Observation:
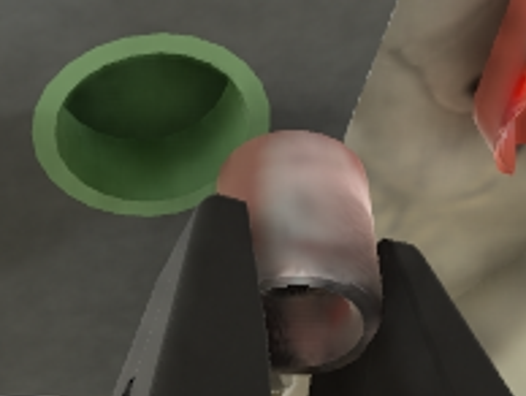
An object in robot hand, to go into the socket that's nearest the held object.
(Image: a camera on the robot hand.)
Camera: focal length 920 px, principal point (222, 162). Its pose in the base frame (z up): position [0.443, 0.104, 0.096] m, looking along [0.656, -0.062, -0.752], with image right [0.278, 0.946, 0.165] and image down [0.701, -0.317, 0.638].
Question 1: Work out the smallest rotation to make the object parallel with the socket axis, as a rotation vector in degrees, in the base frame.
[-10, 3, 0]

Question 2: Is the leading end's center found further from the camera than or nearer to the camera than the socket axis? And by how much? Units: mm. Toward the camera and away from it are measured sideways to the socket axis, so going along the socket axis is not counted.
5 mm further

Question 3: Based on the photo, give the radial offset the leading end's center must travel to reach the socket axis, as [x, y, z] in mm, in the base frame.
[-6.2, -10.7, 0.0]

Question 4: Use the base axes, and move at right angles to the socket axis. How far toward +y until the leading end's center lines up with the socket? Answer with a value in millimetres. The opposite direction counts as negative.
-11

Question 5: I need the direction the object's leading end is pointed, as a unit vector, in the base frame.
[0.05, 0.17, -0.98]
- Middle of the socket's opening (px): (153, 131)
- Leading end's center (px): (291, 187)
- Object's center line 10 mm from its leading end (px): (296, 266)
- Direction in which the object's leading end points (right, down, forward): [0.01, -0.65, 0.76]
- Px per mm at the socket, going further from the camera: 8.3
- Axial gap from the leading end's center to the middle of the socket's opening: 7 mm
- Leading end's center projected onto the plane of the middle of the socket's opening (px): (276, 142)
